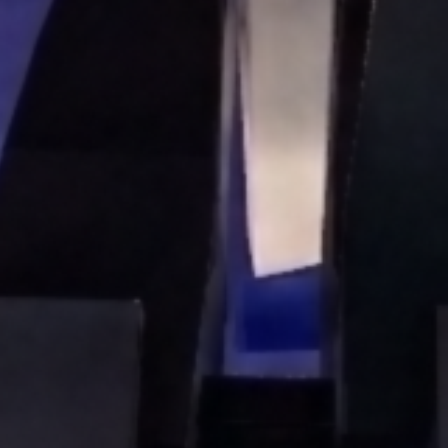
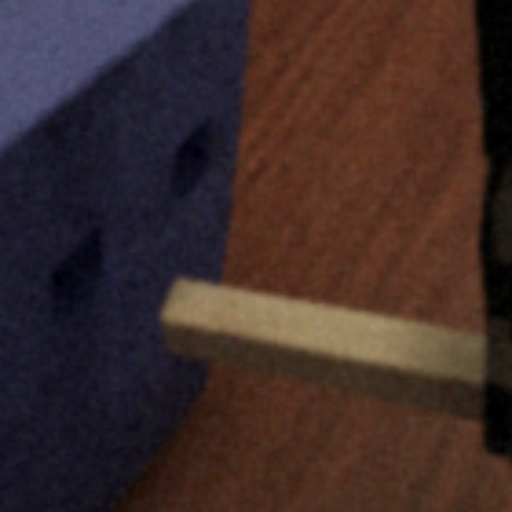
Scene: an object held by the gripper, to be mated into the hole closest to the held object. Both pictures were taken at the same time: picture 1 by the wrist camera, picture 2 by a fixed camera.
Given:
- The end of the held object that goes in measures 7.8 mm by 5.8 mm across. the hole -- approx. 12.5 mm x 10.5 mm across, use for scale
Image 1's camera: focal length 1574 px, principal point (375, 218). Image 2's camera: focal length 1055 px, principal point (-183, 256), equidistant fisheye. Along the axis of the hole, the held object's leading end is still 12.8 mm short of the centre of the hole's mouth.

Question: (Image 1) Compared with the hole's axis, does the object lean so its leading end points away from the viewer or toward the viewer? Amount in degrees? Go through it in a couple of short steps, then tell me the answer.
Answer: If it were straight, the object would be seen about 37° from end-on
It's seen about 22° from end-on
Its rear end leans 37 - 22 = 15° toward the viewer, so its leading end points away from the viewer
So: Away, 15°
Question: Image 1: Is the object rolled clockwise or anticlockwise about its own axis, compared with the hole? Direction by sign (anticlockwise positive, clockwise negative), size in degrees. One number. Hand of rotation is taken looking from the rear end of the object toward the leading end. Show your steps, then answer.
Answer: Across its leading end, its midline runs from (251, 255) to (316, 246)
Matched to the hole, that would run from (251, 251) to (317, 250)
So it's rolled about 8° anticlockwise
So: 8
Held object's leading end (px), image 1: (284, 251)
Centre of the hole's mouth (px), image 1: (285, 314)
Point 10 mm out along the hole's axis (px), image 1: (283, 265)
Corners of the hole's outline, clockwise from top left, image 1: (232, 279), (335, 277), (338, 349), (232, 352)
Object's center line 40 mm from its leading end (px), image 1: (279, 81)
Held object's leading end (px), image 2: (167, 313)
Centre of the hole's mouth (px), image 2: (78, 277)
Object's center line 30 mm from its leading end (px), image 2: (403, 356)
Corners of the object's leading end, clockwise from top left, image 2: (176, 276), (184, 311), (158, 351), (148, 316)
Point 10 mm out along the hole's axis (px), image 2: (147, 305)
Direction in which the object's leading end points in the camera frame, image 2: [-0.68, -0.12, 0.72]
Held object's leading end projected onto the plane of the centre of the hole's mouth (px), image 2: (78, 277)
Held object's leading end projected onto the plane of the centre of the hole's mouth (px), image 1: (285, 314)
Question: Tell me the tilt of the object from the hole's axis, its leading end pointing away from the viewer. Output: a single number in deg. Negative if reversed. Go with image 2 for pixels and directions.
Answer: 9
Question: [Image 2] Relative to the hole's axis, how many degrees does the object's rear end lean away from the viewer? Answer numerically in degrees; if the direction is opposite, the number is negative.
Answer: -9
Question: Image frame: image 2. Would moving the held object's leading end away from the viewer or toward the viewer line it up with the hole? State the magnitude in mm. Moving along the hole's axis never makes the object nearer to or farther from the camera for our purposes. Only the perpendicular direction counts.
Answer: Away, 0.1 mm
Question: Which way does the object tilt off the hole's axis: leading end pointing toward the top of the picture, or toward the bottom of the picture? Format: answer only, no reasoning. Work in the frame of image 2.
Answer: Down
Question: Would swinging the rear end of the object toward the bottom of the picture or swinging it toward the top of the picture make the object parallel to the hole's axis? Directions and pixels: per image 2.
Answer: Down
